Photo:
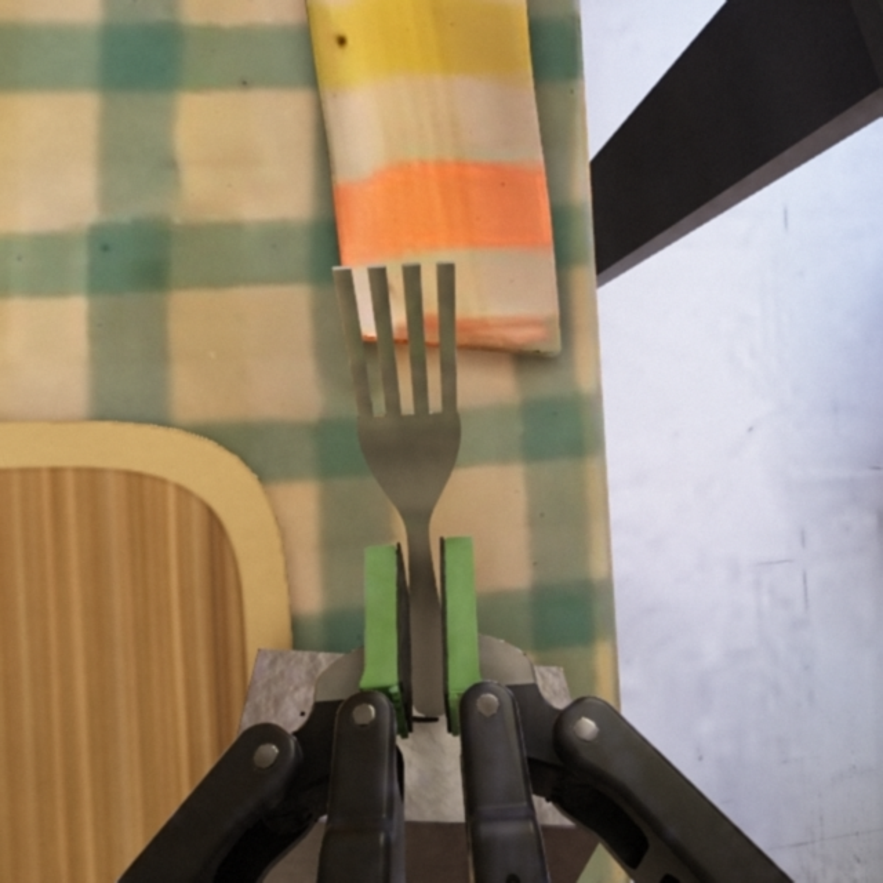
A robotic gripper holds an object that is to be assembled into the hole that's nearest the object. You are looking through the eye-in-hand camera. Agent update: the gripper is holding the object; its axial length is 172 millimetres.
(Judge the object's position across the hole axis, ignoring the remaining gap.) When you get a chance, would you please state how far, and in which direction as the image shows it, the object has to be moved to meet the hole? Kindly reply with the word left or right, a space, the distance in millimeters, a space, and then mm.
left 6 mm

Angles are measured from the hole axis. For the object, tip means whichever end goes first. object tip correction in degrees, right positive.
-9.0

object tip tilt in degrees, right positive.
9.0

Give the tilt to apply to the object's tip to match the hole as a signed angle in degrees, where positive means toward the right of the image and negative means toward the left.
-9.0°

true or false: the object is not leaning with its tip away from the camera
false

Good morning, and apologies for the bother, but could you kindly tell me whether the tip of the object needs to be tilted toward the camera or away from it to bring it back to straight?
Toward
